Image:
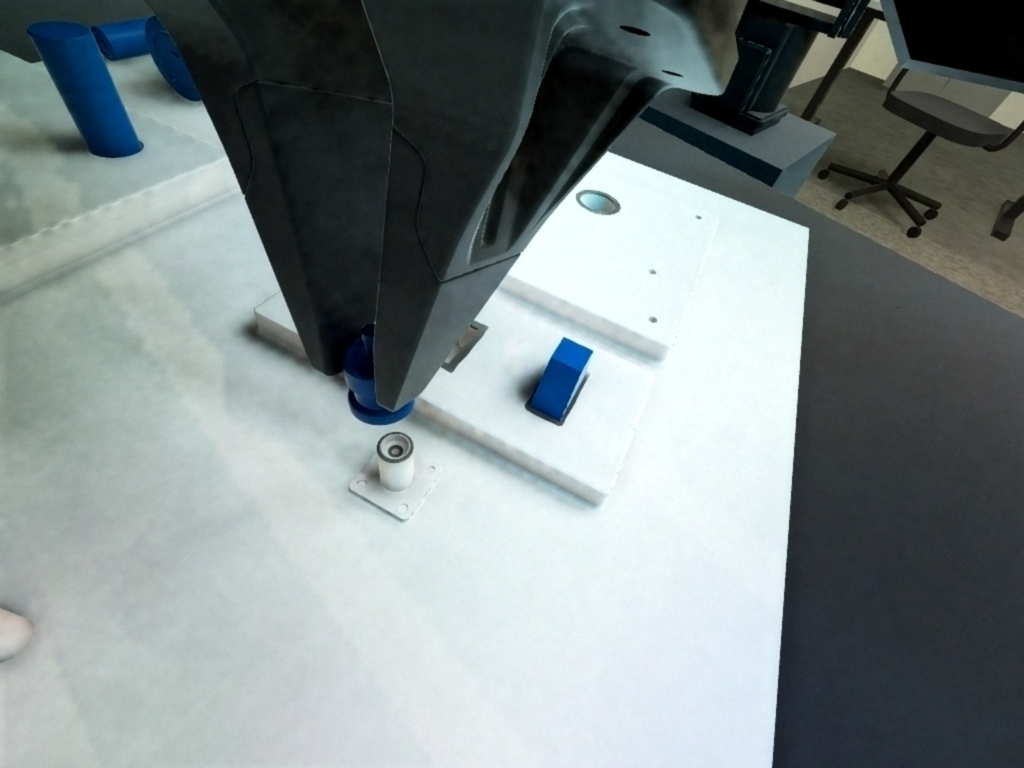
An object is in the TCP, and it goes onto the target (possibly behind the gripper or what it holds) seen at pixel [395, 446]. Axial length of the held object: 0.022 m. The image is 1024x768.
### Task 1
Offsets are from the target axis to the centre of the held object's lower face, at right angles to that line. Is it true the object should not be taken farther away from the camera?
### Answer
Yes
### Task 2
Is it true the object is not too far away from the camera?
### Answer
No
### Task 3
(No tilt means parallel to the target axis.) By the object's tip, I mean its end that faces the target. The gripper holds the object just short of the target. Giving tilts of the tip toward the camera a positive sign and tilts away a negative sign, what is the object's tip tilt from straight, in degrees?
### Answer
+3°
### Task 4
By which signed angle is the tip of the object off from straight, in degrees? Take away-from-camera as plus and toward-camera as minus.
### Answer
-3°
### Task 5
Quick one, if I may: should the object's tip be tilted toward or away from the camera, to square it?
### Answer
Away
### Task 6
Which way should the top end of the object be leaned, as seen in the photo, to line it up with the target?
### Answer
Right
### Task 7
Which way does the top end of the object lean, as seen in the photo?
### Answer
Left
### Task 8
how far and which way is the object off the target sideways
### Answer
2.1 mm left
